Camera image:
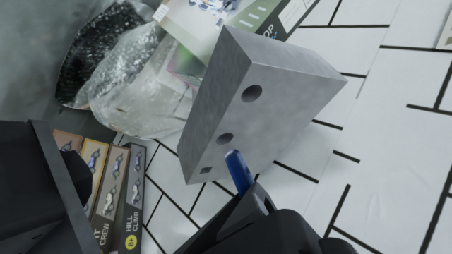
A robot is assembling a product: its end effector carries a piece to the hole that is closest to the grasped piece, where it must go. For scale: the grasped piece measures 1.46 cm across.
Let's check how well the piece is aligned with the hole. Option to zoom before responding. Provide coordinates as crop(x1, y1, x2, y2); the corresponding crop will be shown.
crop(190, 110, 290, 210)
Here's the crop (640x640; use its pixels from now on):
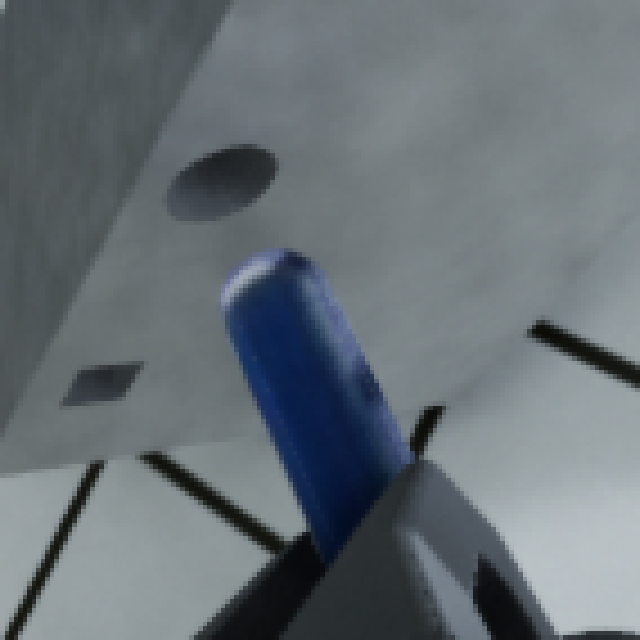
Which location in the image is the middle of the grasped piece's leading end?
x=259, y=266
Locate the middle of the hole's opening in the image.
x=221, y=185
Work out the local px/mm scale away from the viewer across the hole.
3.9
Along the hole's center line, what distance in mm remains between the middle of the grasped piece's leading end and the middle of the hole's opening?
12 mm
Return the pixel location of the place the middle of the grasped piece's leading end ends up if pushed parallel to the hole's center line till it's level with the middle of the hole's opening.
x=225, y=192
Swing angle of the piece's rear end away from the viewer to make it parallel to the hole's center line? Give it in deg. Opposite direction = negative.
+1
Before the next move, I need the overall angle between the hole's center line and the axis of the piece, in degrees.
1 degree
